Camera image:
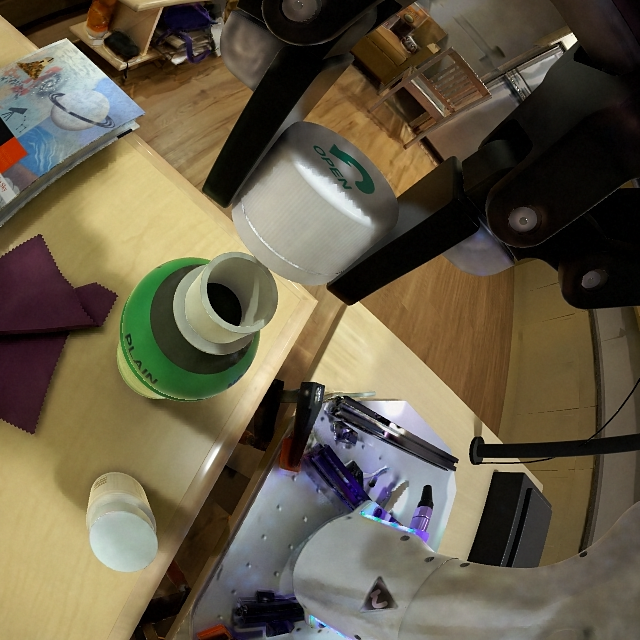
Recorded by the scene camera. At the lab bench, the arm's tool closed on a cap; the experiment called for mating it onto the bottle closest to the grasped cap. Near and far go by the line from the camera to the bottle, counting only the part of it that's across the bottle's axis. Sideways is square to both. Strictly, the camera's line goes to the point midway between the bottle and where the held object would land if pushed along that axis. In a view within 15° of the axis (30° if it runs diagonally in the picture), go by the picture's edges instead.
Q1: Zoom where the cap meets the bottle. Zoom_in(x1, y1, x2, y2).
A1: zoom_in(130, 90, 410, 370)
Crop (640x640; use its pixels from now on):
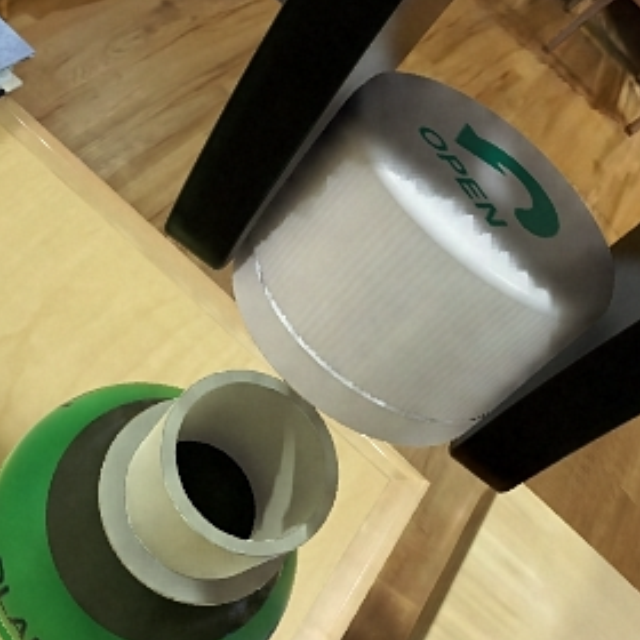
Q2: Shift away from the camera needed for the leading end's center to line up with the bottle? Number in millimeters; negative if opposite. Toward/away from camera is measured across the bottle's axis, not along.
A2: -5.7
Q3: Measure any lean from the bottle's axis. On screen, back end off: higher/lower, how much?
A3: Higher, 8°
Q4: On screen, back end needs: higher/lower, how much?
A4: Lower, 8°
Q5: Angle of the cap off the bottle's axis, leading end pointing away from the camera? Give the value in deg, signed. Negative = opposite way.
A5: -10
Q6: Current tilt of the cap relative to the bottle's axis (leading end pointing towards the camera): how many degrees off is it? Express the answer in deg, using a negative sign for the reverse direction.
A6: 10
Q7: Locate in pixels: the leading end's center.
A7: (368, 317)
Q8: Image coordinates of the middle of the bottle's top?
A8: (254, 459)
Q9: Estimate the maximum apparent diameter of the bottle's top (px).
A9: 195
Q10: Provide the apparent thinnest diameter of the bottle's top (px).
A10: 171
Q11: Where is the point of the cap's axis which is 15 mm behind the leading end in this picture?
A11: (459, 220)
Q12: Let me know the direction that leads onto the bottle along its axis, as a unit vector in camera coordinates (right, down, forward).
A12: [-0.60, 0.21, 0.78]
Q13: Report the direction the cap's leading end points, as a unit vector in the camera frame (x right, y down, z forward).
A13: [-0.60, 0.41, 0.69]
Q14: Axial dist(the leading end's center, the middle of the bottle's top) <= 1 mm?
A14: no
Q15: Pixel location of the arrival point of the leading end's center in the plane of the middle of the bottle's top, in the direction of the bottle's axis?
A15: (261, 407)
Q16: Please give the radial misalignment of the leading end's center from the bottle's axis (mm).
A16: 7.4
